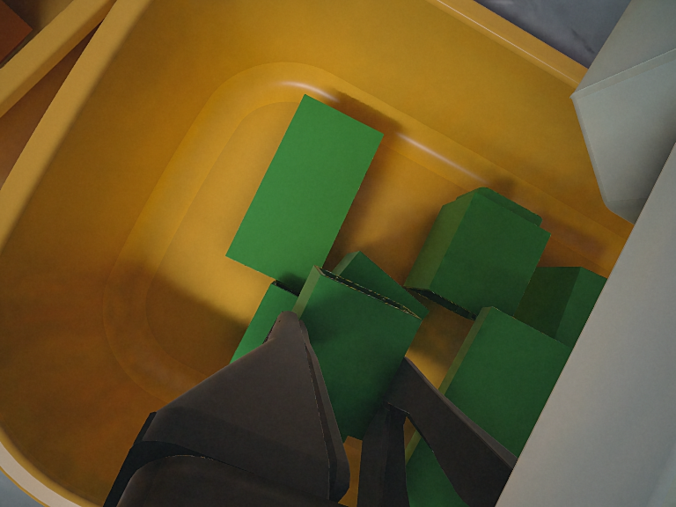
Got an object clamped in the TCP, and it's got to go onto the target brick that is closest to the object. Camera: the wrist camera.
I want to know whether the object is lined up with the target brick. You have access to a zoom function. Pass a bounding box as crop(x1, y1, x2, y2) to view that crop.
crop(110, 110, 490, 490)
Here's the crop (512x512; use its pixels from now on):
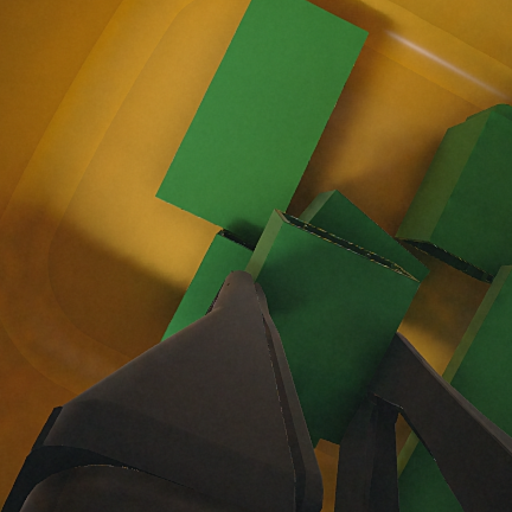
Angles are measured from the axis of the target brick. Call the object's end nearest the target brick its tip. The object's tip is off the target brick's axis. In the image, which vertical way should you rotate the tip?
Down
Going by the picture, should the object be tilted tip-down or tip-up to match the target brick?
tip-down
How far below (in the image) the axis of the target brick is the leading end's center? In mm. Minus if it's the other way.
-7
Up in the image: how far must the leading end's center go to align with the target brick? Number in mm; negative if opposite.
-7
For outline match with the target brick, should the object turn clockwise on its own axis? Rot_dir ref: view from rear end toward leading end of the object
Yes
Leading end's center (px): [300, 311]
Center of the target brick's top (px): [238, 333]
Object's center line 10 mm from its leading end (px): [308, 327]
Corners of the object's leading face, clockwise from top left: [274, 207], [395, 263], [324, 408], [200, 361]
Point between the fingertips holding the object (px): [303, 325]
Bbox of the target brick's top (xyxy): [140, 231, 333, 435]
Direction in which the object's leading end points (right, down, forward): [-0.18, -0.14, 0.97]
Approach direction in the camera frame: [-0.12, 0.04, 0.99]
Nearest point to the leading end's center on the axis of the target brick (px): [238, 341]
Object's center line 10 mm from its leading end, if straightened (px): [305, 319]
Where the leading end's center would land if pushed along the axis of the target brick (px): [296, 304]
